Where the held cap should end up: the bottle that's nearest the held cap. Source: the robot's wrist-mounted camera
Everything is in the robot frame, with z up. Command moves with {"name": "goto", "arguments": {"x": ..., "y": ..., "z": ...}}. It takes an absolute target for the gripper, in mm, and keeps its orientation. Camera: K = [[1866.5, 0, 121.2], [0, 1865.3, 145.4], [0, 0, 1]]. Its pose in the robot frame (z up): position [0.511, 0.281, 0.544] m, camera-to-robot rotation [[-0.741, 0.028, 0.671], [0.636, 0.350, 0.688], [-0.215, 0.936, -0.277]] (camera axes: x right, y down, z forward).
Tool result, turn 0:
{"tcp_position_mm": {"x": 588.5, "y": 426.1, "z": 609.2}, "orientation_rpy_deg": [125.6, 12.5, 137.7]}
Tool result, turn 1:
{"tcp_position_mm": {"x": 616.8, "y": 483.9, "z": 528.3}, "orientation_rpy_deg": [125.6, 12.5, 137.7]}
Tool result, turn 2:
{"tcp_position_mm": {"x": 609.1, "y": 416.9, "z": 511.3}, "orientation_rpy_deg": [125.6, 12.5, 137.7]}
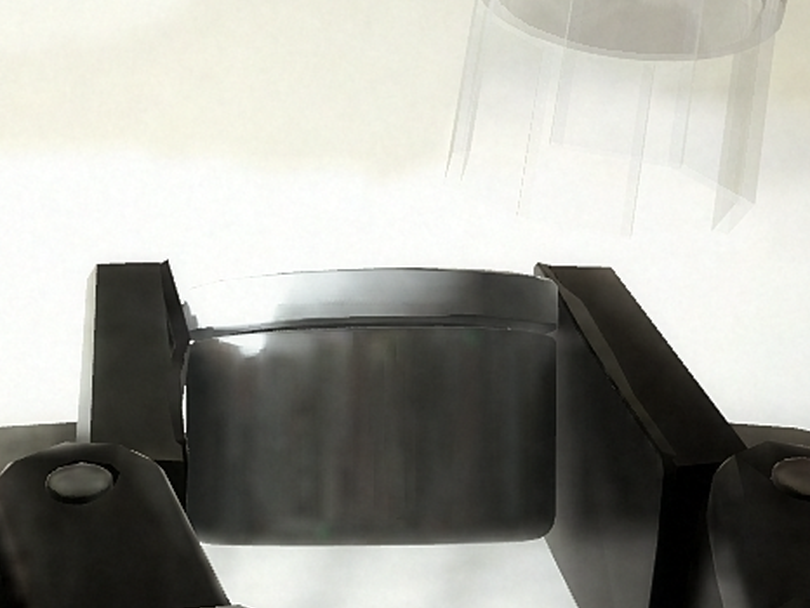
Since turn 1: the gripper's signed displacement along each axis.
{"x": -7.7, "y": -67.0, "z": -17.0}
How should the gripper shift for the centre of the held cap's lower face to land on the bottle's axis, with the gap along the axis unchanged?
{"name": "goto", "arguments": {"x": 596.4, "y": 428.9, "z": 511.3}}
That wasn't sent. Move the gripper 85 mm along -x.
{"name": "goto", "arguments": {"x": 524.1, "y": 416.9, "z": 511.3}}
